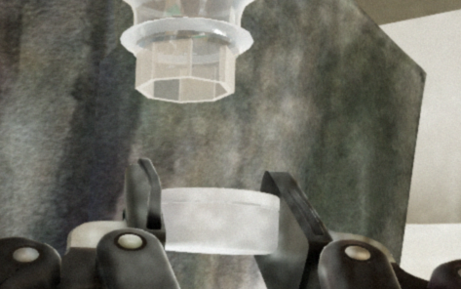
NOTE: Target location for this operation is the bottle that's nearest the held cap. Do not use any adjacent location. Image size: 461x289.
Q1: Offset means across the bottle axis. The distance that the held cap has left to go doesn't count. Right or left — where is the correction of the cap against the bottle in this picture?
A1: Left
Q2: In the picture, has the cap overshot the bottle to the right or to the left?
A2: It has overshot to the right.
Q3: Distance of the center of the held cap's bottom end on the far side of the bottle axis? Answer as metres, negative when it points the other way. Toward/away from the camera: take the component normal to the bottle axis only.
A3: -0.006
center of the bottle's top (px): (185, 90)
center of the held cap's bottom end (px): (214, 196)
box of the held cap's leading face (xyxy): [150, 187, 279, 204]
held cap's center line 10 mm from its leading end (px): (212, 241)
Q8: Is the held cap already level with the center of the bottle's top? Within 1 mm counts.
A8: no
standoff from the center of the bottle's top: 0.026 m
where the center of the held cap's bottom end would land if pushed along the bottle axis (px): (217, 84)
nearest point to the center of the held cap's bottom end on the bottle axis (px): (181, 198)
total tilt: 0.7°
